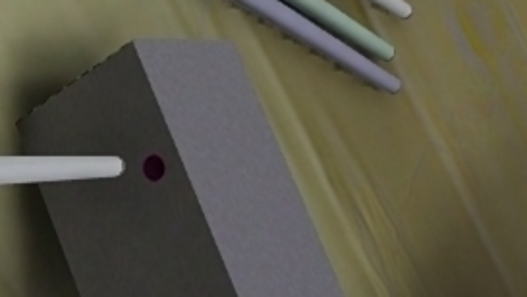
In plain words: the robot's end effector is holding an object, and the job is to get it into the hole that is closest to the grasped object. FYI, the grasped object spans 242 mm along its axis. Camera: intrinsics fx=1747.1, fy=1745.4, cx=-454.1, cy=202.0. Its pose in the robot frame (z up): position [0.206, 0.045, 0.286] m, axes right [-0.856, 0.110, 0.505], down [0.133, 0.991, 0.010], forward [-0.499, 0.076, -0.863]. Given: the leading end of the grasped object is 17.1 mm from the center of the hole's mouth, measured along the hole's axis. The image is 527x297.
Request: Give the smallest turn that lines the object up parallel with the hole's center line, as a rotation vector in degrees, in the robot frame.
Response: [1, 10, 0]

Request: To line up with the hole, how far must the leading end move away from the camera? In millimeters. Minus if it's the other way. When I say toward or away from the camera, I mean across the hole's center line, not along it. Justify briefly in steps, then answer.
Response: Leading end at (116, 166), hole at (154, 168)
Gap along the axis ≈ 17.1 mm
Pushed straight in, it lands at (175, 164)
Its miss has a component of 21.5 px toward the camera
Scale that way ≈ 3.97 px/mm
Offset = 21.5 / 3.97 = 5.4 mm
Final answer: 5.4

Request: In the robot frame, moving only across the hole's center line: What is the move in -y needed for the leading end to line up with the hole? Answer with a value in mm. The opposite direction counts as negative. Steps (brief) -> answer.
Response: Move down in the image ≈ 0.6 mm, along [0.10, 0.99, 0.02]
Move away from the camera ≈ 5.4 mm, along [0.00, 0.02, -1.00]
y: 0.6 × 0.99 + 5.4 × 0.02 = 0.7 mm
Final answer: -0.7

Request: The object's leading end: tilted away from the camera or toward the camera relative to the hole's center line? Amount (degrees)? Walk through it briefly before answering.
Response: If it were straight, the object would be seen about 42° from end-on
It's seen about 31° from end-on
Its tail end leans 42 - 31 = 11° toward the camera, so its leading end points away from the camera
Final answer: Away, 11°

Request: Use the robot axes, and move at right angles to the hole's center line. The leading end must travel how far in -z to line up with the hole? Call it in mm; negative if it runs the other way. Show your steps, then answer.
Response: Move down in the image ≈ 0.6 mm, along [0.10, 0.99, 0.02]
Move away from the camera ≈ 5.4 mm, along [0.00, 0.02, -1.00]
z: 0.6 × 0.02 + 5.4 × -1.0 = -5.4 mm
Final answer: 5.4

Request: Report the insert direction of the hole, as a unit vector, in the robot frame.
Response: [-0.99, 0.10, 0.00]

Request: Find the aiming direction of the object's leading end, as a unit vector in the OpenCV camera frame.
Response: [0.76, -0.03, 0.65]

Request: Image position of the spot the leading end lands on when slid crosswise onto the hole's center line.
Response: (95, 169)

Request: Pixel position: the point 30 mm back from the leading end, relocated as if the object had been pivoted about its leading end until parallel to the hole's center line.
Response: (5, 169)

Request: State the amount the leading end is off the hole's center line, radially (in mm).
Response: 5.4 mm
